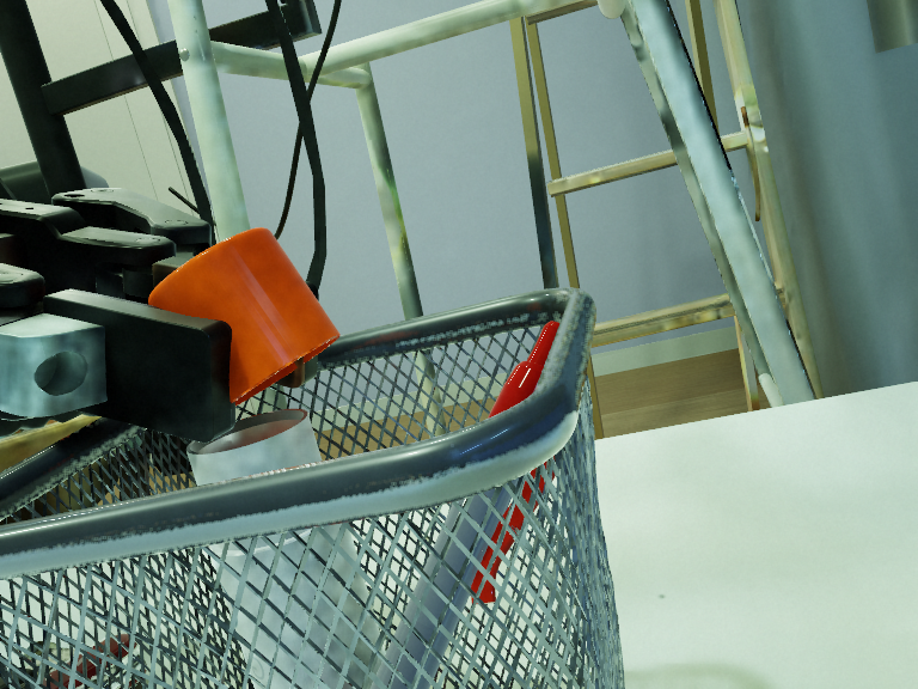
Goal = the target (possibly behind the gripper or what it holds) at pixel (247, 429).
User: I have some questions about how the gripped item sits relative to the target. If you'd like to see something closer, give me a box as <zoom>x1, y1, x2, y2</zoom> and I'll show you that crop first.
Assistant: <zoom>110, 190, 470, 550</zoom>
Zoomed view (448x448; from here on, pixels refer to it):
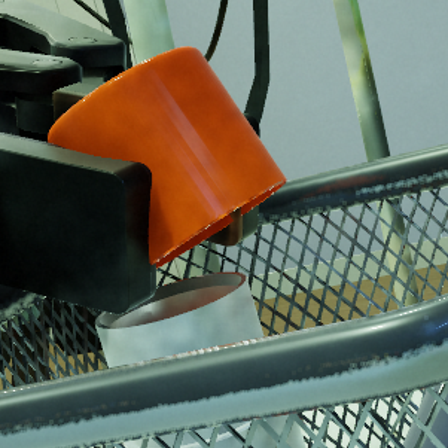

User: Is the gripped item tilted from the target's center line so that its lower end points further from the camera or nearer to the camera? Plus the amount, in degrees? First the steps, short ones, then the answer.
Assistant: If it were straight, the gripped item would be seen about 80° from end-on
It's seen about 93° from end-on
Its tail end leans 93 - 80 = 13° further from the camera, so its lower end points nearer to the camera
Answer: 13° nearer

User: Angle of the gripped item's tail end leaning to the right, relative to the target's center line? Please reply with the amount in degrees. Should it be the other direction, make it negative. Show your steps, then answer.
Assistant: Lower end at (213,228)
20 mm back along its center line: (141,120)
If it were straight, that would be at (176,103)
The difference has a component of 37.6 px to the left
At about 6.72 px/mm, that's 37.6 / 6.72 = 5.6 mm
Its tail end leans asin(5.6 / 20) = 16° that way, so its lower end points to the right
Answer: -16

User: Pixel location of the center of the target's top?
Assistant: (171,298)

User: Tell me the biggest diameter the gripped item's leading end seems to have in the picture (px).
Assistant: 179

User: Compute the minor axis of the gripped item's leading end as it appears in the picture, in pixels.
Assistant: 10

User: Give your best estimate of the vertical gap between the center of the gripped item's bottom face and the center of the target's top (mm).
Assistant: 8.4

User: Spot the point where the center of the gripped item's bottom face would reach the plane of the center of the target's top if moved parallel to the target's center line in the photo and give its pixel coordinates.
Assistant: (229,280)
